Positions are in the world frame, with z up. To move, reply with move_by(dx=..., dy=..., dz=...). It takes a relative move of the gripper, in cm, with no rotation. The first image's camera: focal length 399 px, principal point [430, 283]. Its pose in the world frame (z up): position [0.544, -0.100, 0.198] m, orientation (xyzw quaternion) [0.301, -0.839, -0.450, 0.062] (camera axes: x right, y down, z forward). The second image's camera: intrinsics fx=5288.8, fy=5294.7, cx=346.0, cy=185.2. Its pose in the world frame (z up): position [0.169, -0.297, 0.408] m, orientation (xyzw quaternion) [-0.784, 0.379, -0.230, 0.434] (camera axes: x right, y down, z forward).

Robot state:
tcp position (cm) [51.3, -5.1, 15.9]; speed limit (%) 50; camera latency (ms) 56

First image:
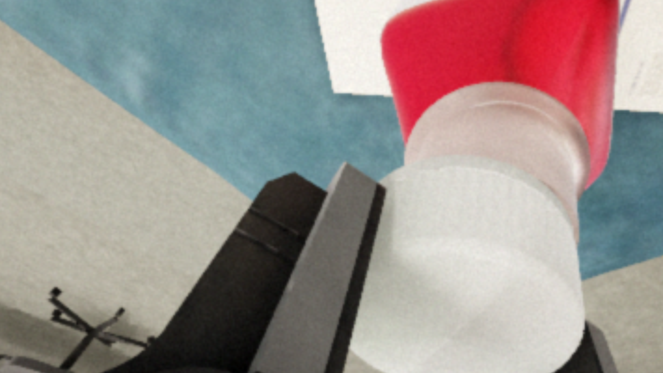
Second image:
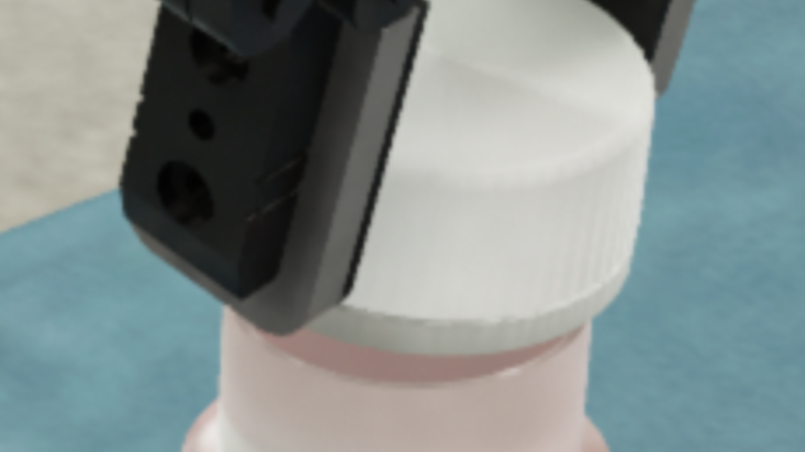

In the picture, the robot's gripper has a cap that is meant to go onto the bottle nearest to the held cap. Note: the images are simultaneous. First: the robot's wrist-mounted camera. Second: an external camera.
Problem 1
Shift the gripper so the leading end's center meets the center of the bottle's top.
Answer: move_by(dx=-0.4, dy=-0.2, dz=-0.3)
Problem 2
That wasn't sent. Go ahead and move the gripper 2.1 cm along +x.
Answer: move_by(dx=2.1, dy=0.0, dz=0.0)
